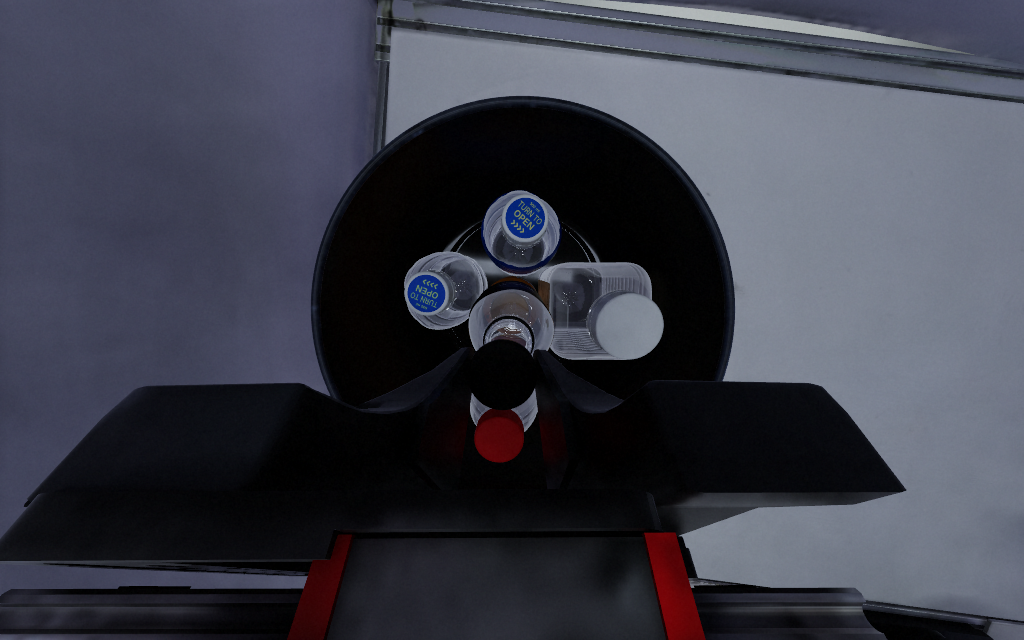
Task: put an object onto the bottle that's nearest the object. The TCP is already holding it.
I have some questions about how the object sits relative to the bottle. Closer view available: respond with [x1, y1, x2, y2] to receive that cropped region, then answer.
[430, 300, 560, 430]
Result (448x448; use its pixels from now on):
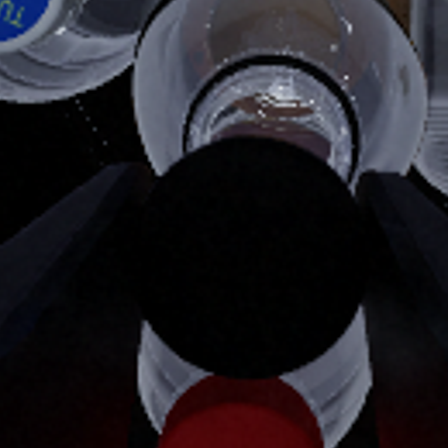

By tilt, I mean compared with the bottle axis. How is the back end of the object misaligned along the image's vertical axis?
Tilted up

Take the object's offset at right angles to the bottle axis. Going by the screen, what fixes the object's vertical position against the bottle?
Bring it higher

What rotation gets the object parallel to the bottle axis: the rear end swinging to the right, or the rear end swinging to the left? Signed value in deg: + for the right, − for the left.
-2

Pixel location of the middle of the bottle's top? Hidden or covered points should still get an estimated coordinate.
(267, 158)

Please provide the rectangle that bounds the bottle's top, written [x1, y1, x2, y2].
[191, 83, 344, 232]

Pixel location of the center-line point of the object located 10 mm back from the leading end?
(249, 257)

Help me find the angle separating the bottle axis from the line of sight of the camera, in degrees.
13 degrees

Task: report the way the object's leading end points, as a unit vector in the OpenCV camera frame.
[0.00, 0.06, 1.00]

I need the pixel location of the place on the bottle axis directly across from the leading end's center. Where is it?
(257, 216)

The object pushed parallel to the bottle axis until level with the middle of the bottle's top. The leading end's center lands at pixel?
(263, 185)
